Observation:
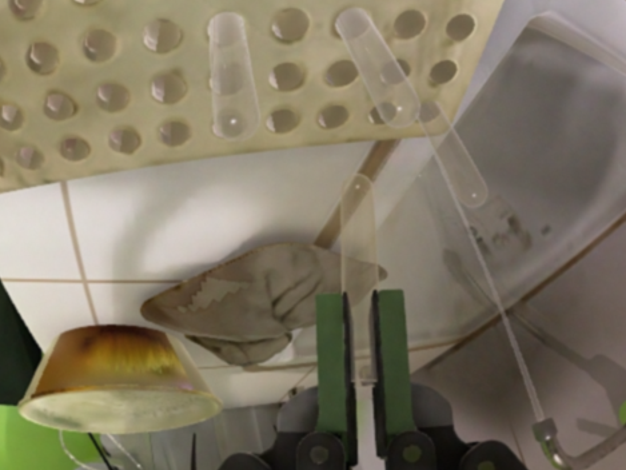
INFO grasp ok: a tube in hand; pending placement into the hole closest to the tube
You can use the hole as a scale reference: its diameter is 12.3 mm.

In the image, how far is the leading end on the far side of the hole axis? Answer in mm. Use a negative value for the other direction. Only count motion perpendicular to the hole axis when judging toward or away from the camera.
0.3

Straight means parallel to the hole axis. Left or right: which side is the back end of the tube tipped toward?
Left

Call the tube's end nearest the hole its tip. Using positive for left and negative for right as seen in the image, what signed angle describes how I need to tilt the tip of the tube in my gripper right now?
14°

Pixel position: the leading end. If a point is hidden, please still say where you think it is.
[356, 177]

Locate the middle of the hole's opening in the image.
[334, 116]

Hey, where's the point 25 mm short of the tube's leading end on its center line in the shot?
[358, 238]

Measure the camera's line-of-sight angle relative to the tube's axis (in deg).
52

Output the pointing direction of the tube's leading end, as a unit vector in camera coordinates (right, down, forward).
[-0.01, -0.85, 0.52]

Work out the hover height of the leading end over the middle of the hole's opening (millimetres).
32.5

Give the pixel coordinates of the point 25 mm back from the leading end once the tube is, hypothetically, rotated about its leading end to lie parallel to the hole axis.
[377, 235]

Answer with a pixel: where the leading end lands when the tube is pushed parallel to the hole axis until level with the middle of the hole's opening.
[334, 117]
